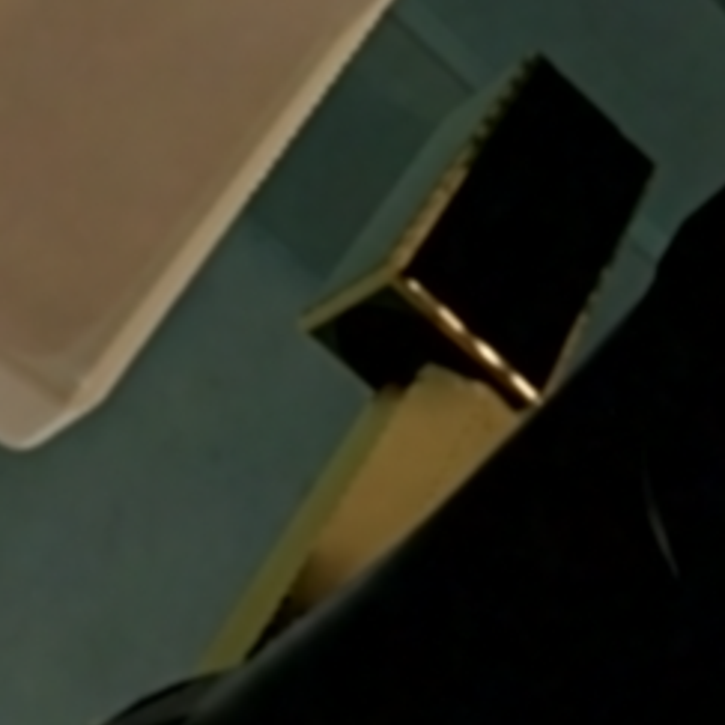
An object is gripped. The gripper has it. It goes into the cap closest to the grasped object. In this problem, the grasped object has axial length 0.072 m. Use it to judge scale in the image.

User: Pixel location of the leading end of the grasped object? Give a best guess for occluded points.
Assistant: (458, 421)
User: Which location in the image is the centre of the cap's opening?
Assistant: (412, 367)
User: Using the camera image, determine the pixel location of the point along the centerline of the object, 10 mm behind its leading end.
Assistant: (411, 506)
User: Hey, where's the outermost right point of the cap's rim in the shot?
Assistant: (488, 414)
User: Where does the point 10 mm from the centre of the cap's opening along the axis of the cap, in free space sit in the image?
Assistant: (365, 445)
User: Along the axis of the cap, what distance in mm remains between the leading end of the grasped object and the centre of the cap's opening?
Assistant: 4 mm
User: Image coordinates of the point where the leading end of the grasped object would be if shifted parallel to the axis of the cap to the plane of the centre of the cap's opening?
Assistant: (477, 387)
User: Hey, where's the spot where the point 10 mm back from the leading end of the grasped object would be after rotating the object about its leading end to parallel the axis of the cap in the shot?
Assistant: (411, 508)
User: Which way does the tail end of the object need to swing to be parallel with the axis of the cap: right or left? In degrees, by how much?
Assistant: 0.9° right
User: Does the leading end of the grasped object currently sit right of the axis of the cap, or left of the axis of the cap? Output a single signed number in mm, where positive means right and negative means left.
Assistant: +7
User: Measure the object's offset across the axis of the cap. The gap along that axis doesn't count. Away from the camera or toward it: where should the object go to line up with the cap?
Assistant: Away from it
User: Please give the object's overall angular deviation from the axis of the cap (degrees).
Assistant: 1.8
